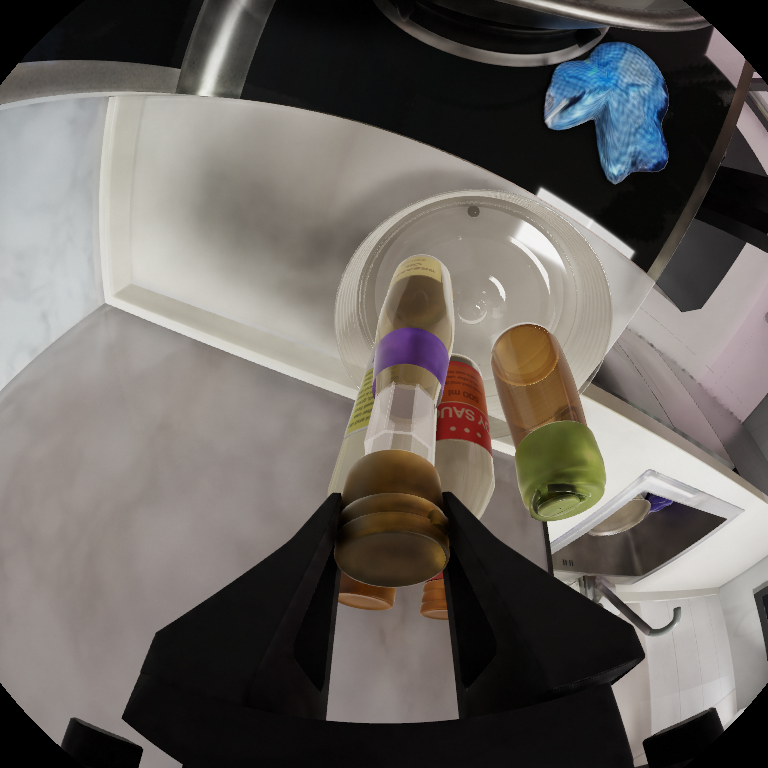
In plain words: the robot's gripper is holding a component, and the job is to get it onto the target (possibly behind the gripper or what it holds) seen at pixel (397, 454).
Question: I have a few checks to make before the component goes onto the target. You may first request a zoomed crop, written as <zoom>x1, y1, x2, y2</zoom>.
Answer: <zoom>270, 350, 520, 600</zoom>
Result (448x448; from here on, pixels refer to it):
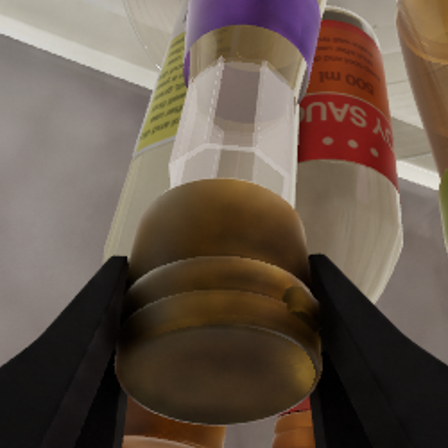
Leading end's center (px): (219, 241)
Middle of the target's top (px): (228, 186)
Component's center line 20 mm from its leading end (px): (218, 319)
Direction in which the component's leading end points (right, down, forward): [0.02, -0.46, 0.89]
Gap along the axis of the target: 17 mm
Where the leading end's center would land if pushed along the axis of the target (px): (229, 177)
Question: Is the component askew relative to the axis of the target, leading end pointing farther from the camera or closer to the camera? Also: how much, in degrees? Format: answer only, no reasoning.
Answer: 11.3° farther
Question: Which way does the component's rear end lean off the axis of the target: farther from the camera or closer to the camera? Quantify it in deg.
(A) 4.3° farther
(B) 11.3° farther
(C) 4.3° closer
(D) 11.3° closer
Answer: D
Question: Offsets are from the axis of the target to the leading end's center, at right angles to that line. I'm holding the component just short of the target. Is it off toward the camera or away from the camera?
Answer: It's off toward the camera.
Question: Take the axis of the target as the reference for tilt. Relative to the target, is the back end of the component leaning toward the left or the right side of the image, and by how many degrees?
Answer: Toward the right side, 6.0 degrees
